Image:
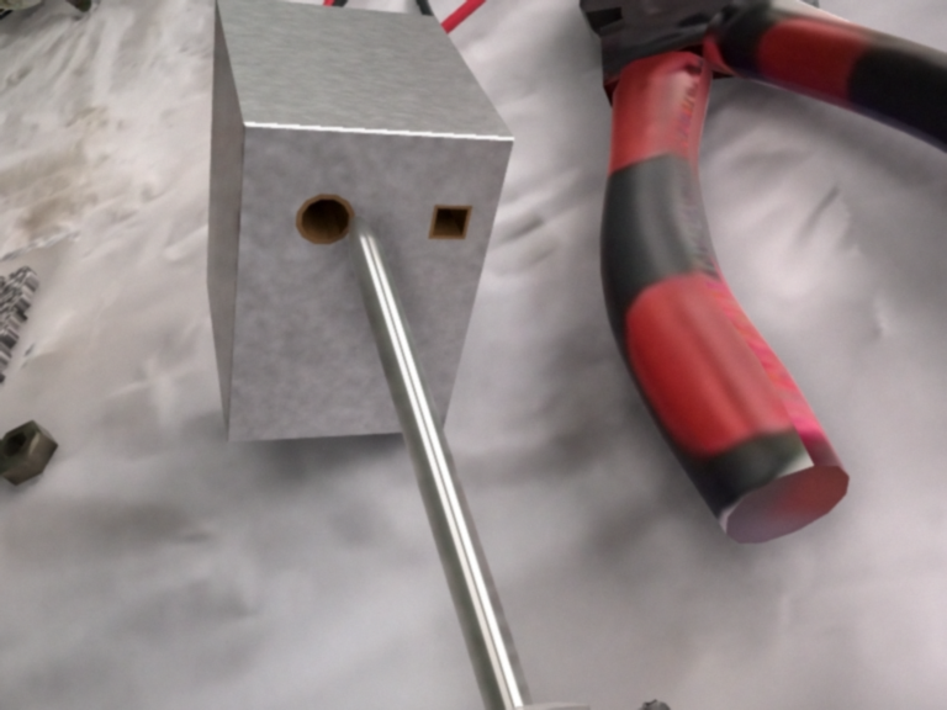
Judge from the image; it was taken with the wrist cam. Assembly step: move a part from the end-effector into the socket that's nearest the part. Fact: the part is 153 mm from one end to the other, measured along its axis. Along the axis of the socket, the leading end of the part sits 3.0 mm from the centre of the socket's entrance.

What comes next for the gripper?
Tilt the part's back end 10 degrees toward the camera, pivoting on its leading end. Move the part 4.3 mm left. Then slide it straight in.
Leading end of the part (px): (356,222)
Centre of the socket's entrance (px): (325,219)
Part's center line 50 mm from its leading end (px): (447,510)
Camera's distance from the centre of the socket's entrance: 14.5 cm
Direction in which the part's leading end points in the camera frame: [-0.28, -0.75, 0.59]
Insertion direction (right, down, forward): [-0.27, -0.64, 0.72]
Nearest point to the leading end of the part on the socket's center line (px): (328,230)
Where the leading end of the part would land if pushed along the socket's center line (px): (352,211)
